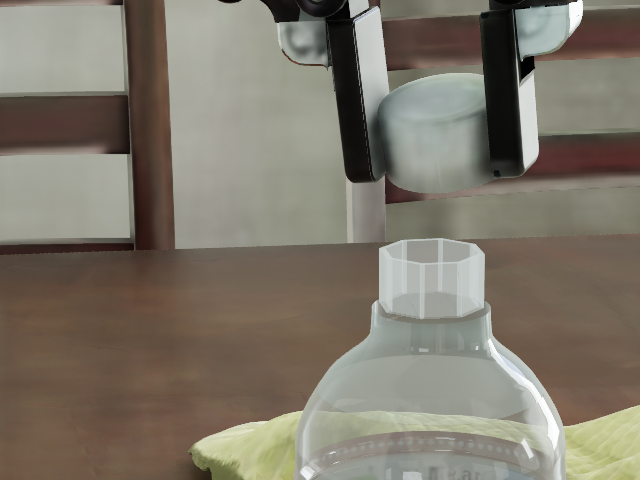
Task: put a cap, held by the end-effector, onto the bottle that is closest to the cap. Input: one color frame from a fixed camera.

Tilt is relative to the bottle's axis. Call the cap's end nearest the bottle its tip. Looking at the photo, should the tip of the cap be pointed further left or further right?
It should be pointed further left.
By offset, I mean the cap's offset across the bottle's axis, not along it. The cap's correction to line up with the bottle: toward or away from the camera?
Away
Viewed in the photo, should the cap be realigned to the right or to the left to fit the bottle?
Left
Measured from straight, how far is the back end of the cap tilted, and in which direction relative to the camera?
12°, toward the camera
